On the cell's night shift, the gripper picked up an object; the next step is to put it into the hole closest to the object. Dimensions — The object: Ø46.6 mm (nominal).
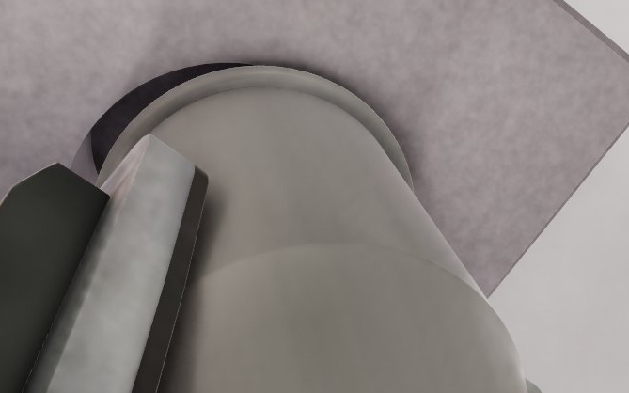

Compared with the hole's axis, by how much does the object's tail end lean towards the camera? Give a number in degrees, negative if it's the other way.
0
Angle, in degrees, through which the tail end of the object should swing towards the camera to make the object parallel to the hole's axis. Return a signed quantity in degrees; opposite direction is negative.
0
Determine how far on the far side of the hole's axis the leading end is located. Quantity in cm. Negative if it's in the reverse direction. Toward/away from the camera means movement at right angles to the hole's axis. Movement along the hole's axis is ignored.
-0.04
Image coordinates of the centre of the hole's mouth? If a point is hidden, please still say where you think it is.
[226, 218]
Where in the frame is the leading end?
[256, 219]
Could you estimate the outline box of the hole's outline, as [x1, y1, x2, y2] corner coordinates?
[62, 62, 379, 353]
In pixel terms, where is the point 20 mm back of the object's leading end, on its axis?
[273, 284]
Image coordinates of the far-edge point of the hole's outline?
[253, 349]
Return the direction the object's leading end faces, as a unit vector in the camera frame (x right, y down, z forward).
[-0.16, -0.34, 0.93]
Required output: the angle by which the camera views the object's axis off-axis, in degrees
24
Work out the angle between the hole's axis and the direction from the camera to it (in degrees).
24
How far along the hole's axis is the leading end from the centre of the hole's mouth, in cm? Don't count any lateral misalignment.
0.32 cm
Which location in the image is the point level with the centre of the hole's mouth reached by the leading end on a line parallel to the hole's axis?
[254, 210]
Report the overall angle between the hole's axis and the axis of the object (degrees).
0
